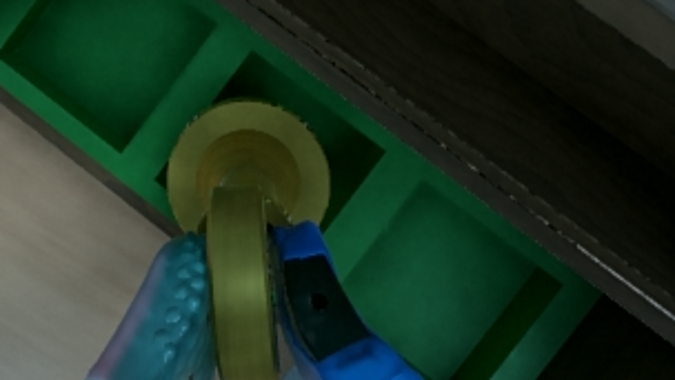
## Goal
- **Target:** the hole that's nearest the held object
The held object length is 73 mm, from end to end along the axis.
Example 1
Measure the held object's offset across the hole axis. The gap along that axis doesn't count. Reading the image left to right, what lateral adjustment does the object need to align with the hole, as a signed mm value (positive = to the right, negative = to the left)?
+5.4 mm
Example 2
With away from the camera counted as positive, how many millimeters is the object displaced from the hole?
1.4 mm
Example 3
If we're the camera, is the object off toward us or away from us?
away from us
